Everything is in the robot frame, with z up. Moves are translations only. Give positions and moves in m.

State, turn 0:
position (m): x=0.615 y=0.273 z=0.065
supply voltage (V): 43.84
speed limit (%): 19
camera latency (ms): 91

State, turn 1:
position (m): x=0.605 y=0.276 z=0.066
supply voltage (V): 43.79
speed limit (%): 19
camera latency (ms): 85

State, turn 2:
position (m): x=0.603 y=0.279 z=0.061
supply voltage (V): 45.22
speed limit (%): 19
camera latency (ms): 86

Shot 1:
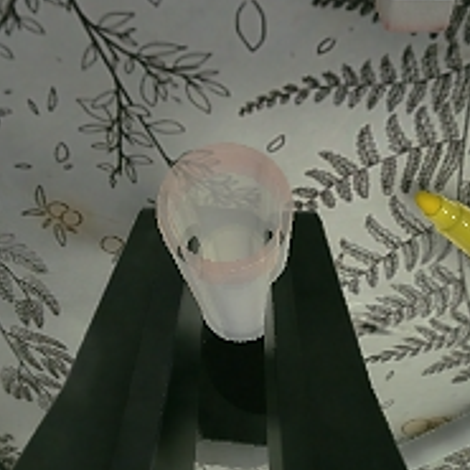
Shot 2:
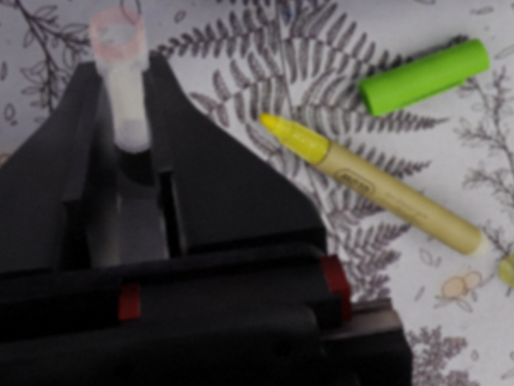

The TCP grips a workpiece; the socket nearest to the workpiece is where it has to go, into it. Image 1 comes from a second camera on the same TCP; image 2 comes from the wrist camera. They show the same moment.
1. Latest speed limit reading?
19%
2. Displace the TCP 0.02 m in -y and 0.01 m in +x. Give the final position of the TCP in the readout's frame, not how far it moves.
x=0.613 y=0.259 z=0.061
